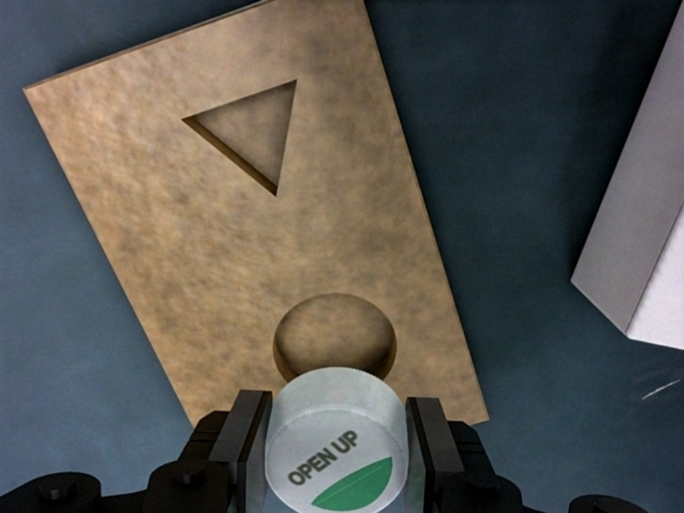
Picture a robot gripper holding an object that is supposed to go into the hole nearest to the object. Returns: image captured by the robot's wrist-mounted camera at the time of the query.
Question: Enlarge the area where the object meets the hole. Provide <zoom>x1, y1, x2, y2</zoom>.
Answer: <zoom>160, 183, 490, 513</zoom>
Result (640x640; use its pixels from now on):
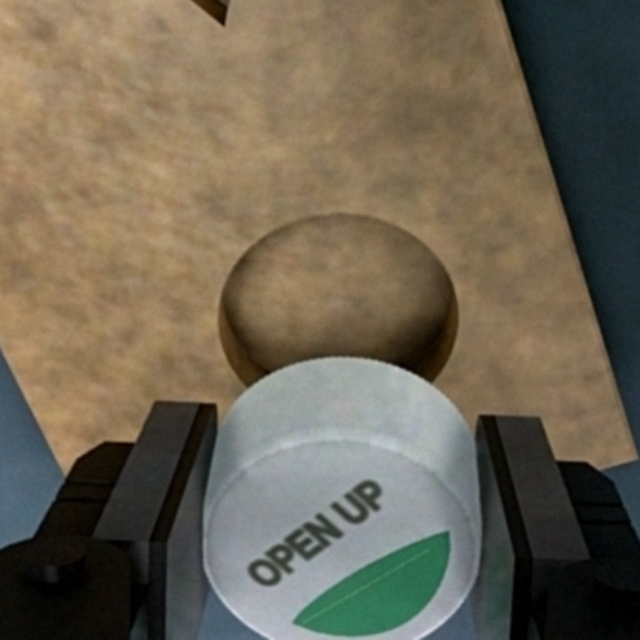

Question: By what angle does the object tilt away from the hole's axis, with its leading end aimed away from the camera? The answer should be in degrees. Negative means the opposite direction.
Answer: -0.9

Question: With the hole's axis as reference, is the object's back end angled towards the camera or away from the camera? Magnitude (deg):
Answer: 0.9 deg away

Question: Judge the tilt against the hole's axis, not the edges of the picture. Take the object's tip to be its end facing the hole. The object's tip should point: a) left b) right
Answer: a

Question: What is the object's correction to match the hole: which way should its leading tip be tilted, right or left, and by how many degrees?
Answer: Left, 3.6 degrees

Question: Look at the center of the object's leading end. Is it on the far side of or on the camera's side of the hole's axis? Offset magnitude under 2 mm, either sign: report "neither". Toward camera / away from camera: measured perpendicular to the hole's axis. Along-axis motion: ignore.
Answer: neither
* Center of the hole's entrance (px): (338, 321)
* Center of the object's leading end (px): (345, 470)
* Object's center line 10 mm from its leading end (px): (341, 527)
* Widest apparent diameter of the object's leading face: 269 px
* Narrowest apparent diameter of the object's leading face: 219 px
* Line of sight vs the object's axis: 37.3 deg
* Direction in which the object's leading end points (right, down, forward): [0.04, -0.40, 0.92]

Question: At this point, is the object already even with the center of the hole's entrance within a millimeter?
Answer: No
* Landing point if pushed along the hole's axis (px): (340, 325)
